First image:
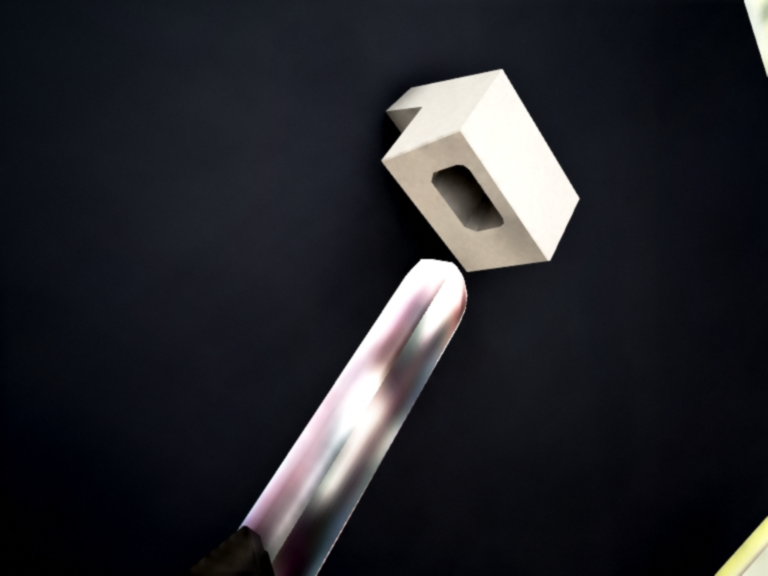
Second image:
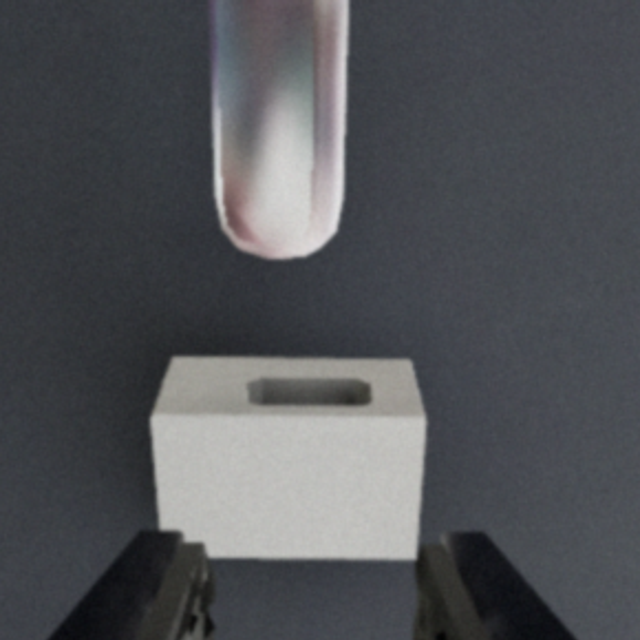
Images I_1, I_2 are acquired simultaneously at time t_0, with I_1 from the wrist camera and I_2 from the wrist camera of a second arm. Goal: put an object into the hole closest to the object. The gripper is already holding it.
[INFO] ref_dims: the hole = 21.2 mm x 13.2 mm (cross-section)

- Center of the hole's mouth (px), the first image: [466, 200]
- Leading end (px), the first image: [449, 273]
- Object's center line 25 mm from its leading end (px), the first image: [398, 355]
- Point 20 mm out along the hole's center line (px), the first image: [433, 253]
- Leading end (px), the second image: [279, 254]
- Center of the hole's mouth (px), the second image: [308, 391]
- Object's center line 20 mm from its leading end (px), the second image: [278, 107]
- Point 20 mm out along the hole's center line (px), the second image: [309, 268]
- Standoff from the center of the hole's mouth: 22.8 mm
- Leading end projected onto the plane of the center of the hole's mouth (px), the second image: [280, 398]
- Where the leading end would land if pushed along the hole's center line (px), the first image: [486, 210]
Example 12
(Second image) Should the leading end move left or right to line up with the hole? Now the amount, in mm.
4.8 mm right
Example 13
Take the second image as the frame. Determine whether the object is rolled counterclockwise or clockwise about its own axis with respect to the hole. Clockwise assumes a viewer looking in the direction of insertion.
Clockwise
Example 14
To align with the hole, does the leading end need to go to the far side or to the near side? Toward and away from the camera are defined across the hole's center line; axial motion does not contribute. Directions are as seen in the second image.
Far side
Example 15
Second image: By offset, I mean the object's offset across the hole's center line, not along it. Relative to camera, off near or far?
Near
